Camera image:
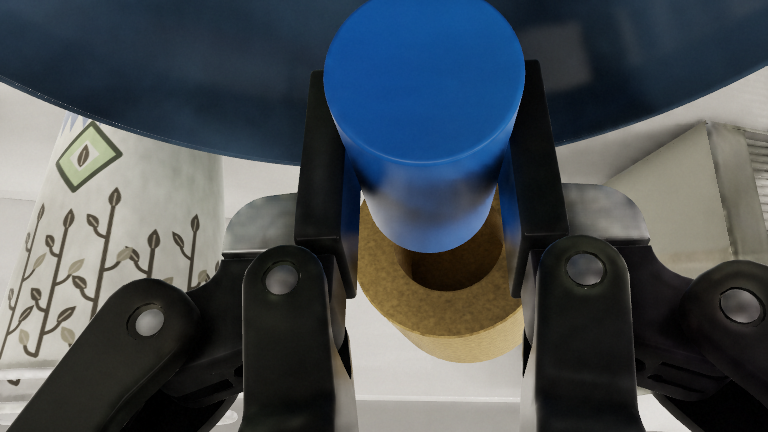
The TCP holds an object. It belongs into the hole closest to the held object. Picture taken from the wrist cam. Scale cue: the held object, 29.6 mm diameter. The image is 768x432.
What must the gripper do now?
Swing the object's back end 6° left and 8° farther from the camera, pivoting on its leading end. Then slide it straight in.

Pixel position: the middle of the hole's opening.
(447, 237)

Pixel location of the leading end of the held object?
(429, 192)

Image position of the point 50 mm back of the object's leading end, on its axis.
(424, 100)

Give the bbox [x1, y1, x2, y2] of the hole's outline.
[393, 186, 503, 291]

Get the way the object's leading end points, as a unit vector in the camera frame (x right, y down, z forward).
[0.09, 0.26, 0.96]

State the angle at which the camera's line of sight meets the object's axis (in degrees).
17°

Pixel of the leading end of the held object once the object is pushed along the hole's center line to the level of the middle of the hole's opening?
(446, 235)
